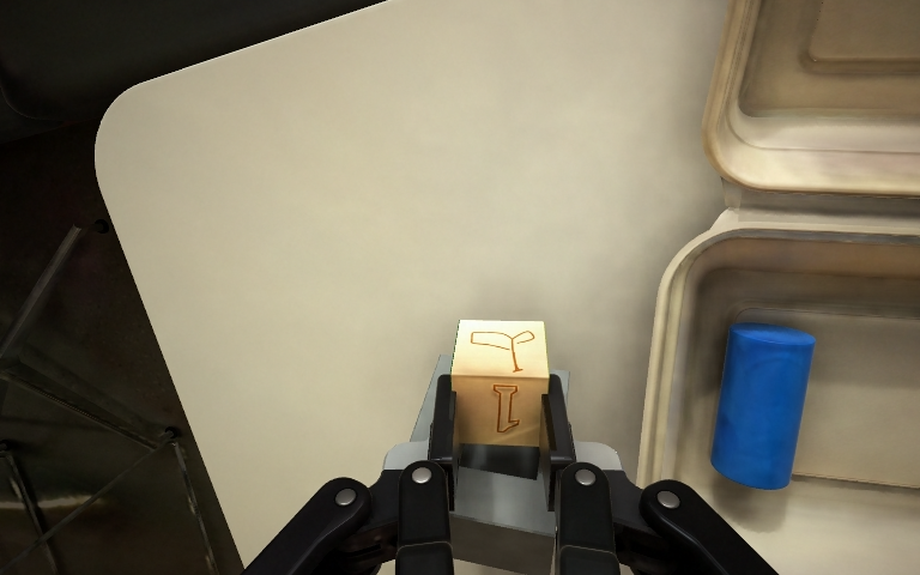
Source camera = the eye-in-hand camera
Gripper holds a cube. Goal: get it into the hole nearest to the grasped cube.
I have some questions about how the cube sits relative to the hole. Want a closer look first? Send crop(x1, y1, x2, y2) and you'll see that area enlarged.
crop(380, 310, 610, 540)
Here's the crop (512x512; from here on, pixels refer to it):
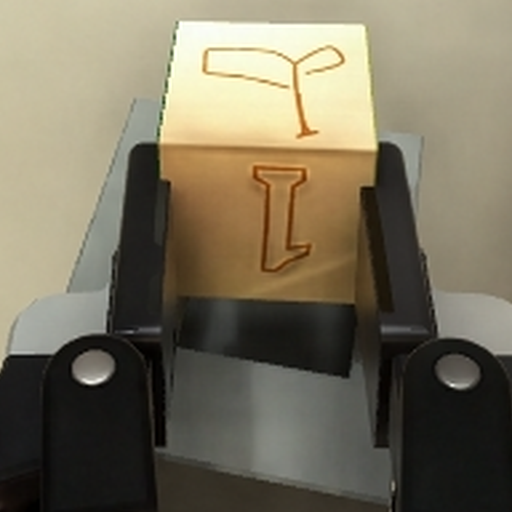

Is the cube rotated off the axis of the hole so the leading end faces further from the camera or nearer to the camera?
nearer

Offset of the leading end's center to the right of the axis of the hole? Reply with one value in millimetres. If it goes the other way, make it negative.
+0.3

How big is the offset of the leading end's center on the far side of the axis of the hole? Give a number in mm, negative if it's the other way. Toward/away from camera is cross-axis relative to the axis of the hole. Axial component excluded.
-0.1

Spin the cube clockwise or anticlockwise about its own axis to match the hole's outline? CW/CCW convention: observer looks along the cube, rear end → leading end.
clockwise

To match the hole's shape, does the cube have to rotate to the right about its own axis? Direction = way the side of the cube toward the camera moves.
no

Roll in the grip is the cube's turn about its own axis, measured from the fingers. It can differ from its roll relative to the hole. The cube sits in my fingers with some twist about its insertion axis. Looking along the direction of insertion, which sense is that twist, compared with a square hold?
Clockwise
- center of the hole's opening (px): x=267, y=277
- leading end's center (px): x=269, y=230
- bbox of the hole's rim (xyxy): [154, 191, 369, 378]
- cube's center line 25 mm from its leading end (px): x=268, y=104
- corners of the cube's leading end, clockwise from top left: x=184, y=165, x=359, y=170, x=368, y=306, x=166, y=298
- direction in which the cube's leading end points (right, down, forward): [0.04, 0.87, 0.50]
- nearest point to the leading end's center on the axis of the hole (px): x=266, y=229
